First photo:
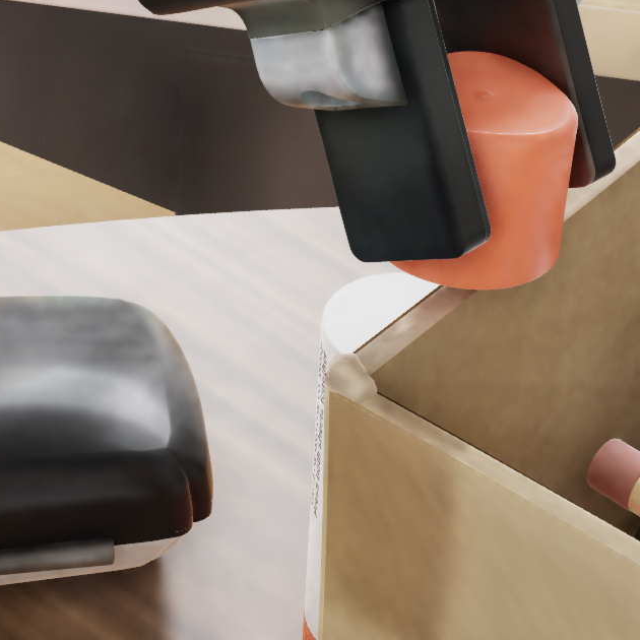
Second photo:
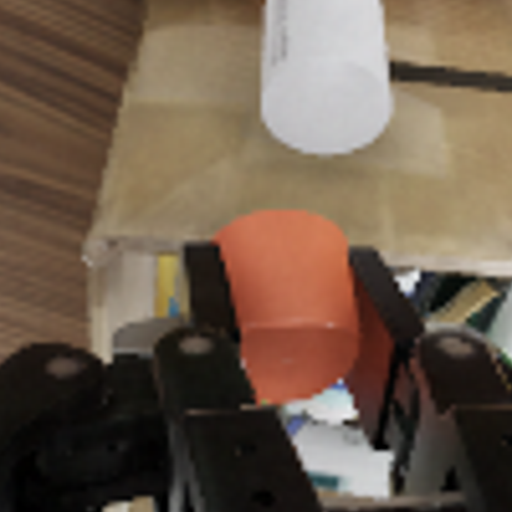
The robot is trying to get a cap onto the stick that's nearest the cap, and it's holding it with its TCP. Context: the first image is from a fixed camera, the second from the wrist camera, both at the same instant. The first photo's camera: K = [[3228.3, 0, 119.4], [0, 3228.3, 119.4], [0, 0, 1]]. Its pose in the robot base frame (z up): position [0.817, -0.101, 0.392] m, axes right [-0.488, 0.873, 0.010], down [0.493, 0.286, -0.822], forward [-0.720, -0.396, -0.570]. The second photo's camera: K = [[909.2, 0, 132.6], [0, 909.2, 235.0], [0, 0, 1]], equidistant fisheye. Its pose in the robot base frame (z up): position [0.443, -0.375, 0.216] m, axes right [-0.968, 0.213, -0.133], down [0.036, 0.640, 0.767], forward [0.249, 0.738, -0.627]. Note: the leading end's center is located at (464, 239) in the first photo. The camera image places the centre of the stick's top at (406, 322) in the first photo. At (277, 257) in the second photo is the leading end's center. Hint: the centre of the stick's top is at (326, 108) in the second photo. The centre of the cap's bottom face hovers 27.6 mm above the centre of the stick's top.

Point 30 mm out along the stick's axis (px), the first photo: (418, 166)
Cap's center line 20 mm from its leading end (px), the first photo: (479, 121)
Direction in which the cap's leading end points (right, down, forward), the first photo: [-0.06, 0.87, 0.49]
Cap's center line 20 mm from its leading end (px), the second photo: (284, 344)
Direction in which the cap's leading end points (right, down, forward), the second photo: [0.03, -0.76, 0.65]
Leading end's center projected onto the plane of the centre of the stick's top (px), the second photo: (281, 154)
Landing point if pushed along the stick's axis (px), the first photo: (451, 385)

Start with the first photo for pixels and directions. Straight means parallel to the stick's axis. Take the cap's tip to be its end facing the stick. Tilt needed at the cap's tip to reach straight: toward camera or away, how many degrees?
Away, 6°

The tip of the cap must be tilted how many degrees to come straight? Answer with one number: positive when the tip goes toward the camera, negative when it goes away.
-6°

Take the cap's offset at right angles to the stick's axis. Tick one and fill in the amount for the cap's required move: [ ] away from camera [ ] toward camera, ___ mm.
Away from camera, 14.3 mm

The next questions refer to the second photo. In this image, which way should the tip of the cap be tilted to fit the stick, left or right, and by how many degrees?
Right, 6 degrees

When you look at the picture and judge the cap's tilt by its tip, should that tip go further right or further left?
The tip should go further right.

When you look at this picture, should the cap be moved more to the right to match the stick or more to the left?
right

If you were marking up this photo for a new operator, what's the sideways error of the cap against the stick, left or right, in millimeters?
Left, 9.3 mm
